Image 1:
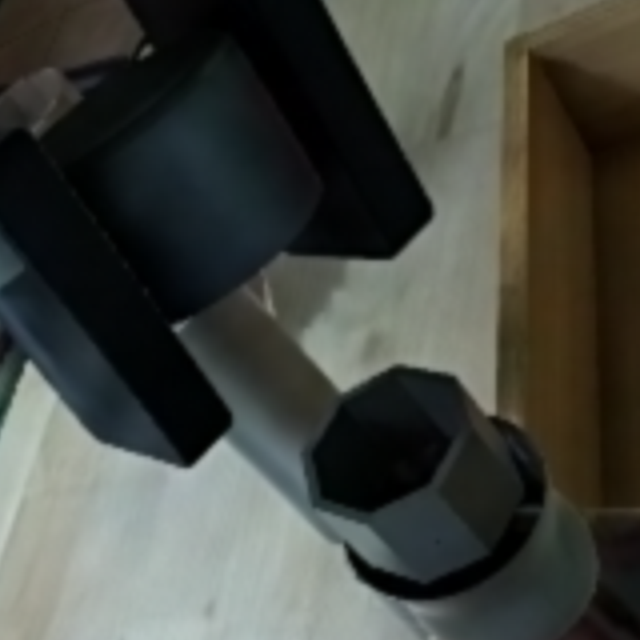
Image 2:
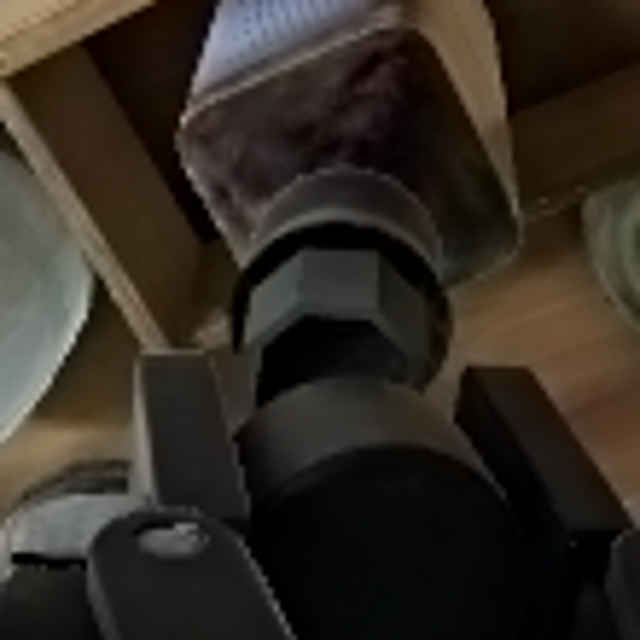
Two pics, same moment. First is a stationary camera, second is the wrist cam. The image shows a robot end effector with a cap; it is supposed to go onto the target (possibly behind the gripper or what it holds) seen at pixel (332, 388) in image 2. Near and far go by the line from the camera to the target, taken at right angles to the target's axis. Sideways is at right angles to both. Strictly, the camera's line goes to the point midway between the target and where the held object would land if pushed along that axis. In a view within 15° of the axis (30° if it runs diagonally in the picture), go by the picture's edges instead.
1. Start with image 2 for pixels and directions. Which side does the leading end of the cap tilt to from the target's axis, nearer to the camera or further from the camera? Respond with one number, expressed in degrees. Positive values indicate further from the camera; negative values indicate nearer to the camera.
11
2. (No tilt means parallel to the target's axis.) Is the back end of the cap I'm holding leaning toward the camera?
Yes.
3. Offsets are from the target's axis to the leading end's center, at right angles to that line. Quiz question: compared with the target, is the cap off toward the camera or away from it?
Toward it
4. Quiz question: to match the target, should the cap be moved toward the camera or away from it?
Away from it
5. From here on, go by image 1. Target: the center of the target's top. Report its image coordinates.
(382, 441)
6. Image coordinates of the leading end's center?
(210, 252)
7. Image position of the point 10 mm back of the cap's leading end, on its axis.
(156, 175)
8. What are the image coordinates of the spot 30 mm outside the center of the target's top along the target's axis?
(242, 284)
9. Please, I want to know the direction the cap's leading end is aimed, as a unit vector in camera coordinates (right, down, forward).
[0.58, 0.72, 0.39]
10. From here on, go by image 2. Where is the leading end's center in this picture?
(343, 510)
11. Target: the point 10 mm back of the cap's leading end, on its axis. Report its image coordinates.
(363, 556)
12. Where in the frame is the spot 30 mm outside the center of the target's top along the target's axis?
(316, 545)
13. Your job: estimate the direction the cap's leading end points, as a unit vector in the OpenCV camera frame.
[0.00, -0.42, 0.91]
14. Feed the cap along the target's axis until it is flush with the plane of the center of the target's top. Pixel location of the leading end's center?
(356, 347)
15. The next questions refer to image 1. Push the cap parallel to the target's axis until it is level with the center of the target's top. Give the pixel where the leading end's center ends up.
(357, 416)
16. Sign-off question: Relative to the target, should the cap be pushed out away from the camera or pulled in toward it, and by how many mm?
In toward the camera, 5.9 mm
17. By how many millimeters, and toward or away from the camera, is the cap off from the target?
5.9 mm away from the camera.
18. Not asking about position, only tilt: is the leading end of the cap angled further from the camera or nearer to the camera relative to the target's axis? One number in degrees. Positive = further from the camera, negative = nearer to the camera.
-15
